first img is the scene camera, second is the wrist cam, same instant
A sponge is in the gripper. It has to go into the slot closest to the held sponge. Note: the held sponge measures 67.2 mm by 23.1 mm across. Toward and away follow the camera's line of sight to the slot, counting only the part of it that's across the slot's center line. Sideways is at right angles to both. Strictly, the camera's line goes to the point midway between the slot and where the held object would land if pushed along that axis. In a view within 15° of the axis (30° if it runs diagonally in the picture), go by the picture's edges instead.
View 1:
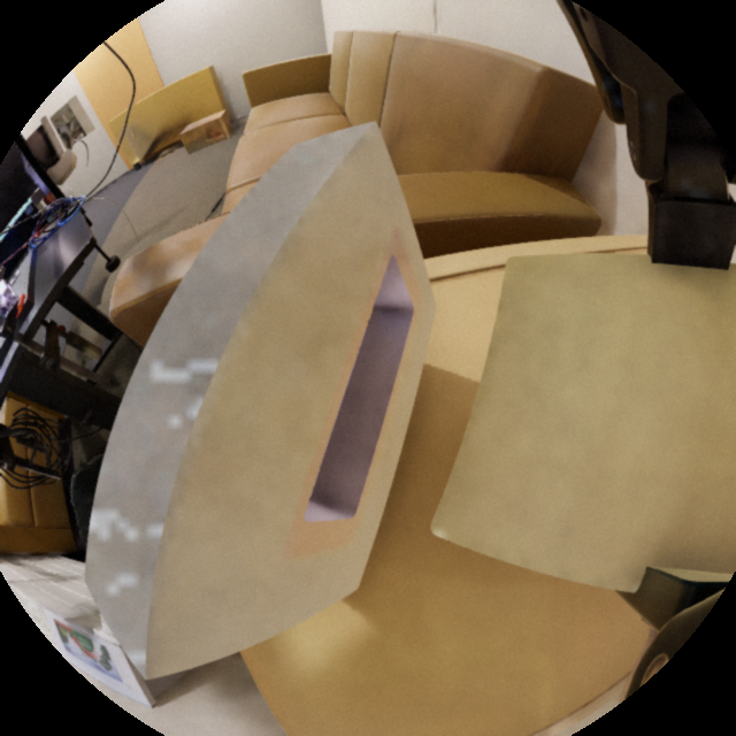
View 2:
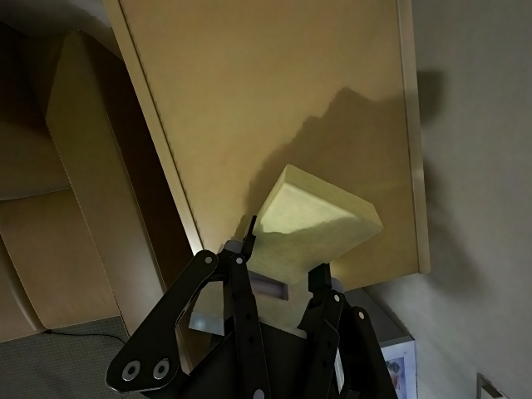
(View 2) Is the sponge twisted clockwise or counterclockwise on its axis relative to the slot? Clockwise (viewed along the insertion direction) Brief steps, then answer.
Across its leading end, its midline runs from (235, 254) to (292, 275)
Matched to the slot, that would run from (235, 255) to (292, 274)
So it's rolled about 2° clockwise
Answer: Clockwise
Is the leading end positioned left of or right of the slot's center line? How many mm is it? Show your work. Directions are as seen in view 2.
Leading end at (264, 265), slot at (259, 281)
Gap along the axis ≈ 30.9 mm
Pushed straight in, it lands at (256, 282)
Its miss has a component of 2.0 px left
Scale that way ≈ 0.87 px/mm
Offset = 2.0 / 0.87 = 2.3 mm
Answer: Left, 2.3 mm
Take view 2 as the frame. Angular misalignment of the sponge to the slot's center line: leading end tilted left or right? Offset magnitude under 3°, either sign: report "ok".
Left
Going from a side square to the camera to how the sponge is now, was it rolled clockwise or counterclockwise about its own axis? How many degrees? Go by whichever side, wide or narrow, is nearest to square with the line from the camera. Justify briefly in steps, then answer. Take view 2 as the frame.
Across its leading end, its midline runs from (235, 254) to (292, 275)
Square to the camera, that would run from (244, 242) to (287, 291)
So it's rolled about 31° counterclockwise
Answer: Counterclockwise, 31°
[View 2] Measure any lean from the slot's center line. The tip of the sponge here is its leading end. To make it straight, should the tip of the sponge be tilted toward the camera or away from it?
The tip should be tilted 14° toward the camera.
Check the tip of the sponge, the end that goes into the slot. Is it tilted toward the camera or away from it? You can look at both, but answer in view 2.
Away from it
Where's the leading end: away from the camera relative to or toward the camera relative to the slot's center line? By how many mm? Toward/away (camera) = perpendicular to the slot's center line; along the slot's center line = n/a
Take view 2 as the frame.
Toward, 3.3 mm
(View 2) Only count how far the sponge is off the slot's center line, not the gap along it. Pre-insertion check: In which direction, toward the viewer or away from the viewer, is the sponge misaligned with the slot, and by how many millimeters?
Toward the viewer, 3.3 mm
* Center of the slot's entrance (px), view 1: (373, 388)
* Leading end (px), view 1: (493, 390)
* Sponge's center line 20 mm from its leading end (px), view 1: (577, 401)
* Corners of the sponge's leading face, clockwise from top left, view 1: (505, 254), (522, 309), (461, 531), (423, 531)
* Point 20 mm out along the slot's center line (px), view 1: (447, 400)
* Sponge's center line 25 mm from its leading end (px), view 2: (274, 255)
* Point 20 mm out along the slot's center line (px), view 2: (264, 270)
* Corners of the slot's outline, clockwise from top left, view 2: (232, 264), (287, 279), (288, 301), (226, 285)
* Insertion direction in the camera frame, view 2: [-0.32, 0.84, 0.43]
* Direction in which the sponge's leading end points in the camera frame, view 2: [-0.38, 0.65, 0.66]
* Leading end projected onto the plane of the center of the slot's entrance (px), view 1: (374, 373)
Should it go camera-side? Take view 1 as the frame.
No.
